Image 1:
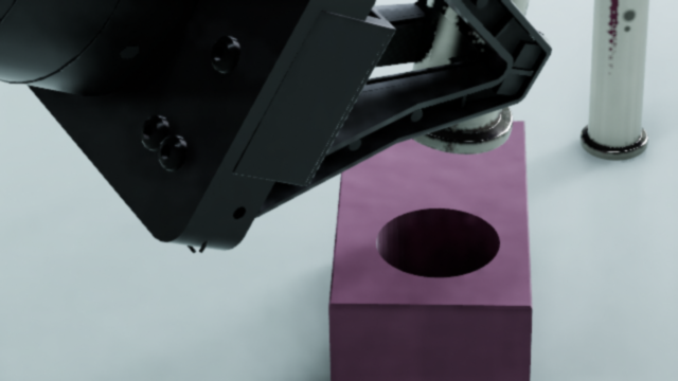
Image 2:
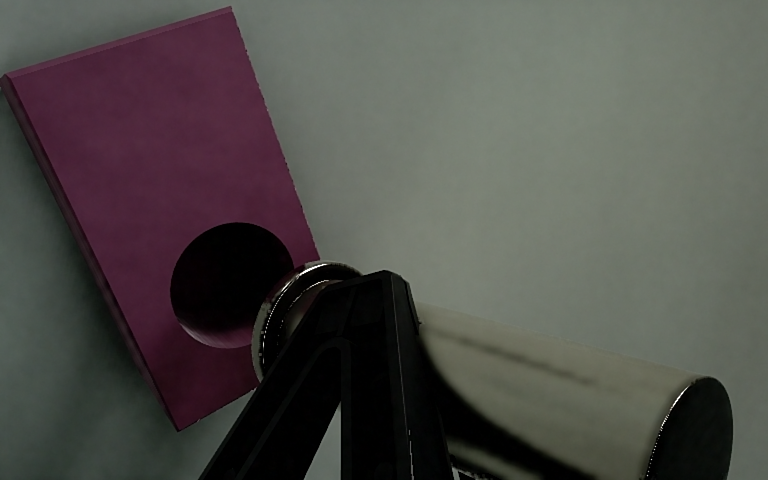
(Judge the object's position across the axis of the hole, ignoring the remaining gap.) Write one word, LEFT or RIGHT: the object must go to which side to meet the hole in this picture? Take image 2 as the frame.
LEFT
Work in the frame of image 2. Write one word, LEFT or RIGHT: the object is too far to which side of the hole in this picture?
RIGHT
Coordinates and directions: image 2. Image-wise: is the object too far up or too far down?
Too far down
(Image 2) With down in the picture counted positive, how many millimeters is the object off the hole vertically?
1.5 mm
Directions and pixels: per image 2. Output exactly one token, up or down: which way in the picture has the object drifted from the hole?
down
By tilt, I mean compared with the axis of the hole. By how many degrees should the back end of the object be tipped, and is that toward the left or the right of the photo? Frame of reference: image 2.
11°, toward the left.
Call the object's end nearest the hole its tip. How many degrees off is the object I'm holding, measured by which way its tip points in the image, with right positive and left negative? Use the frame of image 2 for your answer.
-11°
